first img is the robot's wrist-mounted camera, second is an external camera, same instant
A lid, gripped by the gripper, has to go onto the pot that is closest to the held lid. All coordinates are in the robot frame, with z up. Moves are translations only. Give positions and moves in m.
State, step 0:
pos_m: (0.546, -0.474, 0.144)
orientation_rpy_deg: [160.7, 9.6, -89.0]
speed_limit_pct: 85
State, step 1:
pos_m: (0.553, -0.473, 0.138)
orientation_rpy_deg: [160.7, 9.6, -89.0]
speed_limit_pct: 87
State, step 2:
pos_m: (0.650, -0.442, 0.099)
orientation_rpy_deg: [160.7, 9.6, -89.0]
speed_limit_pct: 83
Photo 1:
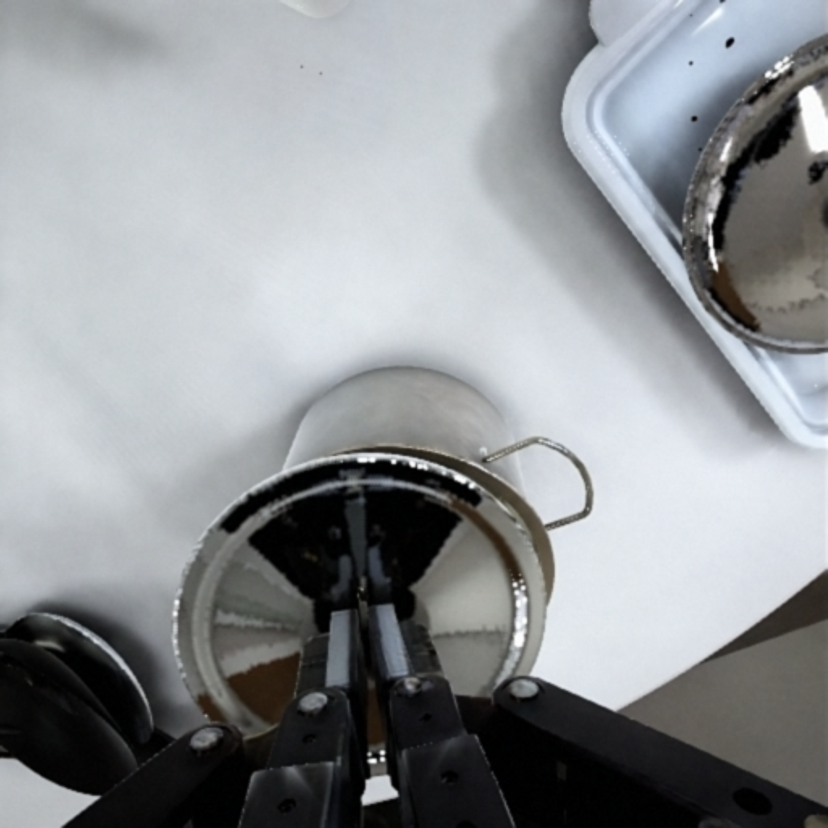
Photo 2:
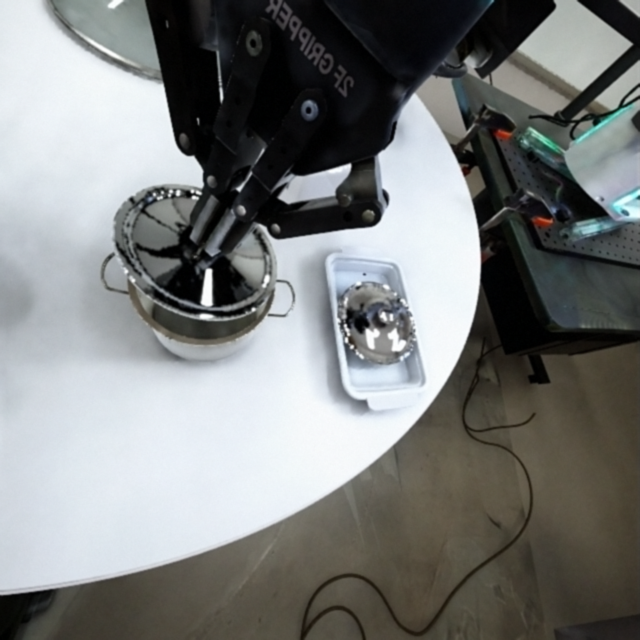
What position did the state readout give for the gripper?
(0.650, -0.442, 0.099)
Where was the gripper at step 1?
(0.553, -0.473, 0.138)
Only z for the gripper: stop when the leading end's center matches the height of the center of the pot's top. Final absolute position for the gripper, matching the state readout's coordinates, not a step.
(0.650, -0.442, 0.075)
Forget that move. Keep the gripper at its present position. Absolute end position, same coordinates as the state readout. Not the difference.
(0.650, -0.442, 0.099)
